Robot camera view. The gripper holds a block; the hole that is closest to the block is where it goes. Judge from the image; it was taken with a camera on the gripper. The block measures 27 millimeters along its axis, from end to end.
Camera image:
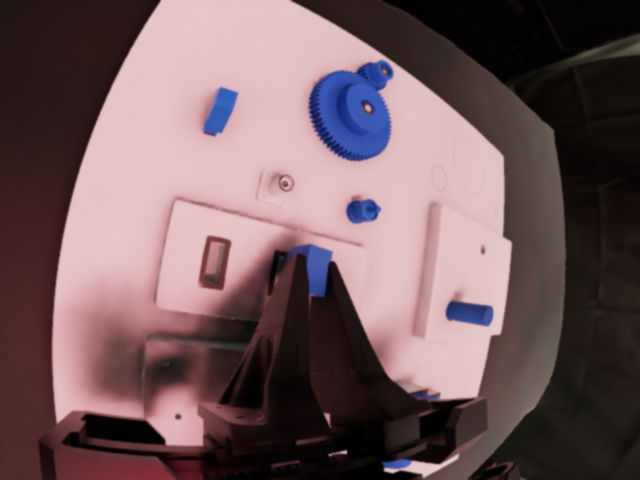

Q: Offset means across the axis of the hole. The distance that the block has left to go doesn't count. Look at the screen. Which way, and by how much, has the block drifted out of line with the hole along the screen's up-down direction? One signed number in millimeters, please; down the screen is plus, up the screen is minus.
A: -2.0 mm
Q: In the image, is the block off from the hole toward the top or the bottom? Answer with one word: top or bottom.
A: top
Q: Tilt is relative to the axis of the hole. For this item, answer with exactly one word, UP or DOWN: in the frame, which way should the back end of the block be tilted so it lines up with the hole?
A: DOWN
